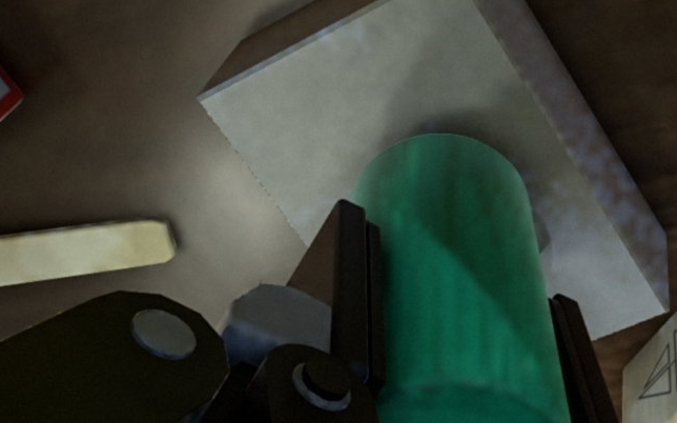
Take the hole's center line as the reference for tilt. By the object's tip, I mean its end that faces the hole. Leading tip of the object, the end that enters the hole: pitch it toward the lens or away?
Toward the lens

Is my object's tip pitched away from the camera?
Yes.

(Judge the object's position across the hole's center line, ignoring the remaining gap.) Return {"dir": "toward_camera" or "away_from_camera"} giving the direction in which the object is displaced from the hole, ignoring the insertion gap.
{"dir": "toward_camera"}

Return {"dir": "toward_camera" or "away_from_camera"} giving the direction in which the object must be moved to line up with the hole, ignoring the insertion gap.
{"dir": "away_from_camera"}

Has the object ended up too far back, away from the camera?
No

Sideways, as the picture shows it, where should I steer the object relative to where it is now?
Further right

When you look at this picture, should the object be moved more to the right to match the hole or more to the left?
right

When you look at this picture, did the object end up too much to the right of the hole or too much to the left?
left

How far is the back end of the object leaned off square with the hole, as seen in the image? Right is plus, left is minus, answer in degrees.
10°

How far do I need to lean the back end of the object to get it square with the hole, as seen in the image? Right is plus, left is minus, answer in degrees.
-10°

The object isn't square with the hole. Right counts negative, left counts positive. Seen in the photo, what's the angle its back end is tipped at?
-10°
